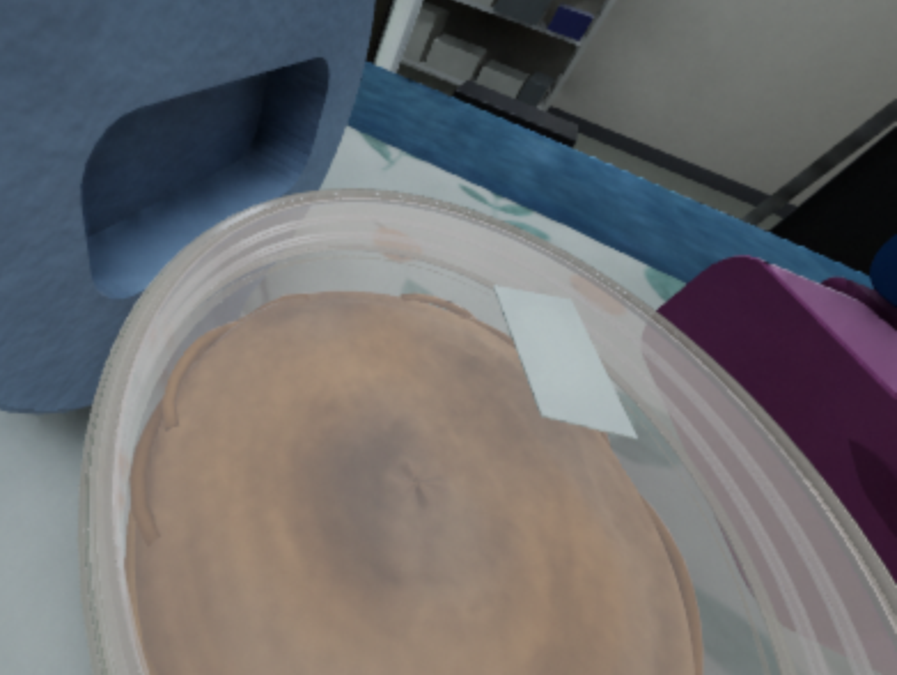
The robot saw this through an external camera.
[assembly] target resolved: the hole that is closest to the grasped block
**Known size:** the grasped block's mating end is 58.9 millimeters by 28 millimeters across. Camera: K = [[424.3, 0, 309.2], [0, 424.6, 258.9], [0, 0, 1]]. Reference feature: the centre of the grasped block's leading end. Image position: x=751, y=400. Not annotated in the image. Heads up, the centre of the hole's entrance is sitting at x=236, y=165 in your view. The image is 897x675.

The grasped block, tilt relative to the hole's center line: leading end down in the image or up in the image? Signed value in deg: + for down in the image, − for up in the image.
5

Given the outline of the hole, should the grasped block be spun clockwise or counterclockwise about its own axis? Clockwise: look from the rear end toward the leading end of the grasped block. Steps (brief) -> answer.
Across its leading end, its midline runs from x=678, y=442 to x=845, y=345
Matched to the hole, that would run from x=677, y=438 to x=848, y=349
So it's rolled about 3° clockwise
=> counterclockwise

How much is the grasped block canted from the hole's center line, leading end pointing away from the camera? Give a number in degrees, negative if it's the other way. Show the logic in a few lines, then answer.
If it were straight, the grasped block would be seen about 122° from end-on
It's seen about 133° from end-on
Its rear end leans 133 - 122 = 11° away from the camera, so its leading end points toward the camera
=> -11

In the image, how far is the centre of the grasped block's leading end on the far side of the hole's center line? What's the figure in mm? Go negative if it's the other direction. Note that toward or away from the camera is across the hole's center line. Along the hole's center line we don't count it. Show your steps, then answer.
Leading end at x=751, y=400, hole at x=236, y=165
Gap along the axis ≈ 91.8 mm
Pushed straight in, it lands at x=274, y=149
Its miss has a component of 27.0 px away from the camera
Scale that way ≈ 2.35 px/mm
Offset = 27.0 / 2.35 = 11.5 mm
=> 11.5

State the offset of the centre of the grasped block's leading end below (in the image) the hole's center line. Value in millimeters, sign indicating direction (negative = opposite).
-6.2

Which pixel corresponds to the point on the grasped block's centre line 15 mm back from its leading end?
x=847, y=441

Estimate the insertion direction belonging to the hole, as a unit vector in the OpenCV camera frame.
[-0.83, -0.49, 0.25]

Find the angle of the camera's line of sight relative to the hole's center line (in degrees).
61

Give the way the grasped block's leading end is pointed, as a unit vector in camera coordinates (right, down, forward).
[-0.91, -0.40, 0.07]

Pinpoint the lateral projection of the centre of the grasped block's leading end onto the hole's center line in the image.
x=783, y=466

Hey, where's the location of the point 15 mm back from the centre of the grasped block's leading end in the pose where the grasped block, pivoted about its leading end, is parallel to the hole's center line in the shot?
x=862, y=458

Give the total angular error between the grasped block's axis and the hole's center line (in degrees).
12
